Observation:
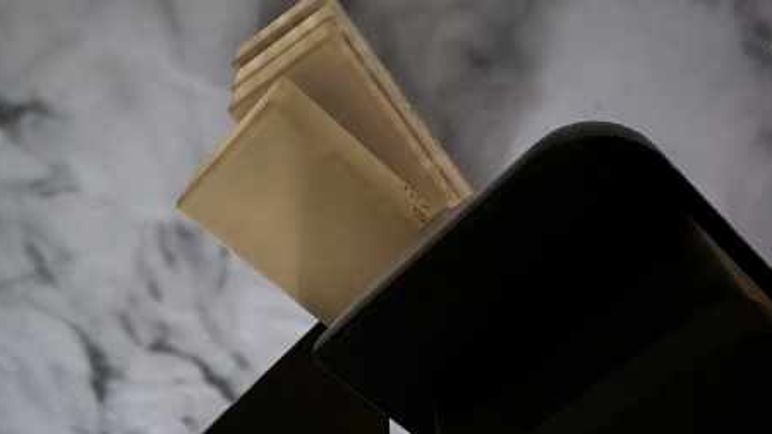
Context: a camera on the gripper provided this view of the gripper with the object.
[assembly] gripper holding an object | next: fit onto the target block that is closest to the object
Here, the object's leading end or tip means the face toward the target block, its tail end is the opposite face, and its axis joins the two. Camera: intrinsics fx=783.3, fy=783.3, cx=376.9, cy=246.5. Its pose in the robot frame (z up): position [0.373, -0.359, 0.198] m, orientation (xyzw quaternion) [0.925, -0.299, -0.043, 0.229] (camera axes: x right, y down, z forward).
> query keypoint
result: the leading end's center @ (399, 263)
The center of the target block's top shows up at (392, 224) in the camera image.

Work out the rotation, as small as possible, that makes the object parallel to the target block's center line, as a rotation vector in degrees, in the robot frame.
[2, 4, 0]
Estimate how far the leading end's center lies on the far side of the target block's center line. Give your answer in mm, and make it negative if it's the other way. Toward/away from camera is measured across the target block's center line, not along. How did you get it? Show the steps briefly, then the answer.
Leading end at (399, 263), target block at (392, 224)
Gap along the axis ≈ 13.0 mm
Pushed straight on, it lands at (393, 232)
Its miss has a component of 8.0 px farther from the camera
Scale that way ≈ 4.6 px/mm
Offset = 8.0 / 4.6 = 1.7 mm
=> 1.7
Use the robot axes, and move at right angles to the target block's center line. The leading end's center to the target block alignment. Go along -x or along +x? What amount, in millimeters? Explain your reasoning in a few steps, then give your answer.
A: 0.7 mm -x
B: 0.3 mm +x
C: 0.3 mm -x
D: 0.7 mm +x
Move right ≈ 0.0 mm, along [0.90, -0.43, 0.00]
Move farther from the camera ≈ -1.7 mm, along [-0.43, -0.90, 0.00]
x: 0.0 × 0.9 + -1.7 × -0.43 = 0.7 mm
=> D
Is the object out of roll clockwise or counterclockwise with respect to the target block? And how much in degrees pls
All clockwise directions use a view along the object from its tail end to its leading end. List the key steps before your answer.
Across its leading end, its midline runs from (236, 124) to (537, 380)
Matched to the target block, that would run from (269, 96) to (506, 400)
So it's rolled about 12° counterclockwise
=> 12° counterclockwise
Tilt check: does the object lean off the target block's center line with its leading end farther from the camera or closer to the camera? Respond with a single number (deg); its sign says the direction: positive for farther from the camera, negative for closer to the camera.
0
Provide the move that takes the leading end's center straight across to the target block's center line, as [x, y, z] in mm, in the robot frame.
[0.8, 1.5, 0.0]
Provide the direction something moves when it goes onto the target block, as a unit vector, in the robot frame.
[0.00, 0.00, -1.00]
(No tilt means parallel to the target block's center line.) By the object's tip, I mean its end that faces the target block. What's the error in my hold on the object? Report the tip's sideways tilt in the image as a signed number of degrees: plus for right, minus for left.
5°
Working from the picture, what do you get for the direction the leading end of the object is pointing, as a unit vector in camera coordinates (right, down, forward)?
[0.02, -0.46, 0.89]
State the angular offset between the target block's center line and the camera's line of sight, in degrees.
25
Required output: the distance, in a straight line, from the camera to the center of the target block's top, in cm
15.3 cm
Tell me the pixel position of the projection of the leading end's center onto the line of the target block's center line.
(398, 254)
